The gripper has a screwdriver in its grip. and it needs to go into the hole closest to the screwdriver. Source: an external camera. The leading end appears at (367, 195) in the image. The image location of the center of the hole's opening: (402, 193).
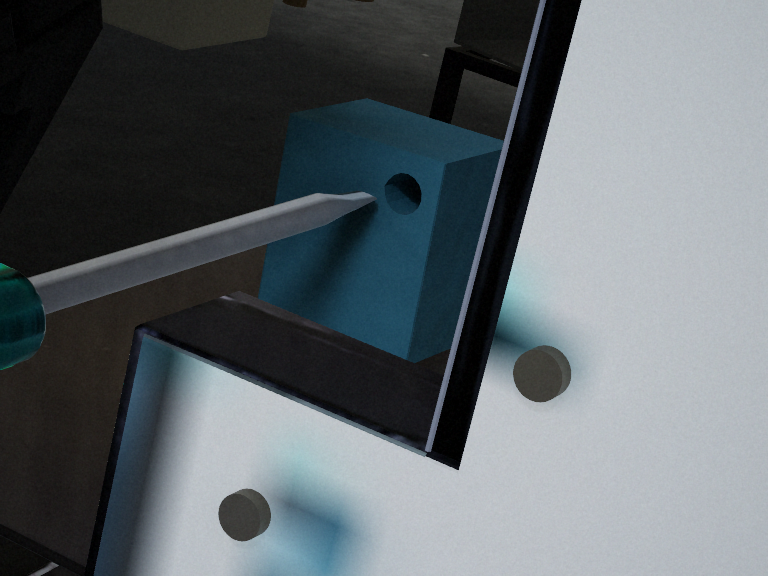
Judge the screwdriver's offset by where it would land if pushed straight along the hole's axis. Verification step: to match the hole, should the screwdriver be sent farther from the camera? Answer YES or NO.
NO
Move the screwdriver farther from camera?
No
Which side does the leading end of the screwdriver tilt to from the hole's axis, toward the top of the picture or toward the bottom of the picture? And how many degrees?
0.2 degrees up
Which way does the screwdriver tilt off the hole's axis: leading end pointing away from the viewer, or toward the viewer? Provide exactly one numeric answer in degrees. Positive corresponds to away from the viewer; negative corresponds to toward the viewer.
-0.5
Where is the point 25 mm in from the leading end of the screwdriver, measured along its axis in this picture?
(310, 210)
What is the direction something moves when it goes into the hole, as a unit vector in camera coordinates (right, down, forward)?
[0.50, -0.17, 0.85]
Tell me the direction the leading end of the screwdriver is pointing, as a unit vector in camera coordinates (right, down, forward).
[0.51, -0.18, 0.84]
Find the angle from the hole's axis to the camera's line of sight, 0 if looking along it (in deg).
30.6
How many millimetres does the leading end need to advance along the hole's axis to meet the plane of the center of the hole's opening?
3.1 mm
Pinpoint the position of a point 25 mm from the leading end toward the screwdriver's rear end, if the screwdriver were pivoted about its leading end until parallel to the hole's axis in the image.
(311, 209)
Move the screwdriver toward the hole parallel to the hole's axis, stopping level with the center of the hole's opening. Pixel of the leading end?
(373, 193)
